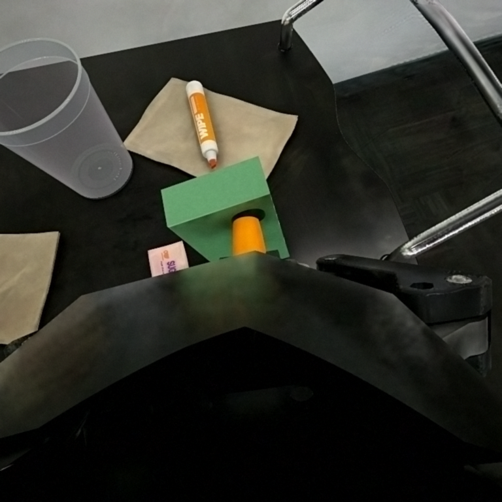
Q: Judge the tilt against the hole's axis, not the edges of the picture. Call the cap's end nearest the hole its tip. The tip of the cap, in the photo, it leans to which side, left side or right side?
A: right
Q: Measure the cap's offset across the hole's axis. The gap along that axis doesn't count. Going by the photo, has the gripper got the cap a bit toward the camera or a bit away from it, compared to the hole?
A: A bit toward the camera, 3.7 mm.
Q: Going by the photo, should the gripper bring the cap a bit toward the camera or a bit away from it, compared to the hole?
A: A bit away from the camera, 3.7 mm.
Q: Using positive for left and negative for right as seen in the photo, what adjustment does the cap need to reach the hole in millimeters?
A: -2.0 mm
